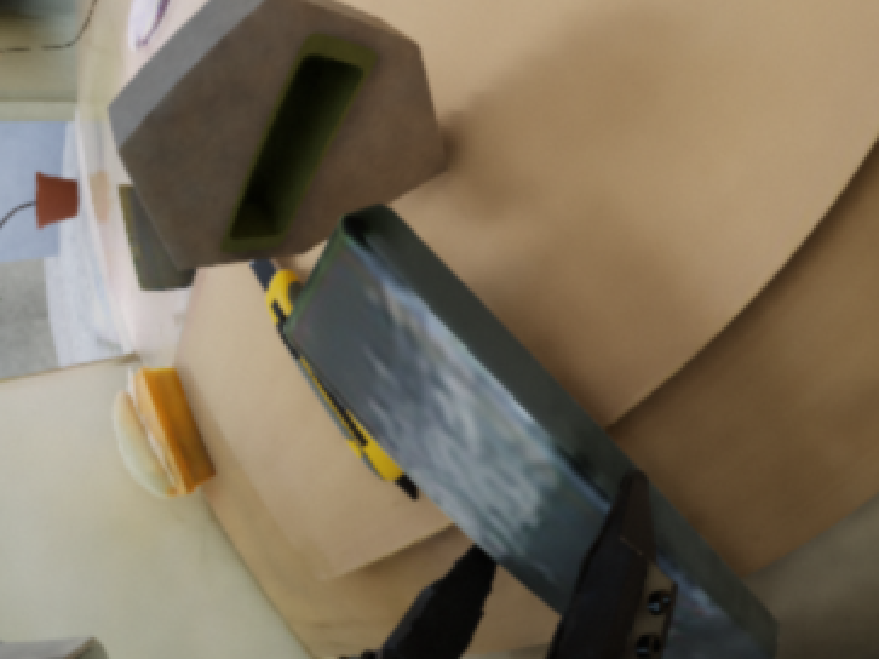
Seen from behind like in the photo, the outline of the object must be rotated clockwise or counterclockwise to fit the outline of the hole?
clockwise
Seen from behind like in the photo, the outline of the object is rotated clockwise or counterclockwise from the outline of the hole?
counterclockwise
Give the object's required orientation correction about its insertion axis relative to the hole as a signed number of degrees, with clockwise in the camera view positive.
5.7°
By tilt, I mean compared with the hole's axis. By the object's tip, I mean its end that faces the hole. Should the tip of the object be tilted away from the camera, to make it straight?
Yes
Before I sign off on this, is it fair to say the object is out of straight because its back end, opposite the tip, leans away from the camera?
Yes
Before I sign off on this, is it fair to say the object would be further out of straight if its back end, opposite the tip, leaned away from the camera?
Yes
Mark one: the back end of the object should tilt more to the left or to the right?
left
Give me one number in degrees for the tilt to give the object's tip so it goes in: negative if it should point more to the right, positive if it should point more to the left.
-4.6°
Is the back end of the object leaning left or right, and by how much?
Right, 4.6°
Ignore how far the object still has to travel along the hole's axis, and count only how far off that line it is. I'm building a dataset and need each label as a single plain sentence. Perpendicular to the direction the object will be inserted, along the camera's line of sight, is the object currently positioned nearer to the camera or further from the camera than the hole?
It is positioned further from the camera.
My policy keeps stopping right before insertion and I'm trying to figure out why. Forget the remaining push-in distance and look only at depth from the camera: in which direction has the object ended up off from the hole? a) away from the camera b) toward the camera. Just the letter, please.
a
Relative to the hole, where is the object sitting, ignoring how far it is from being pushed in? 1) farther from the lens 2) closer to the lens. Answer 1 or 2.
1
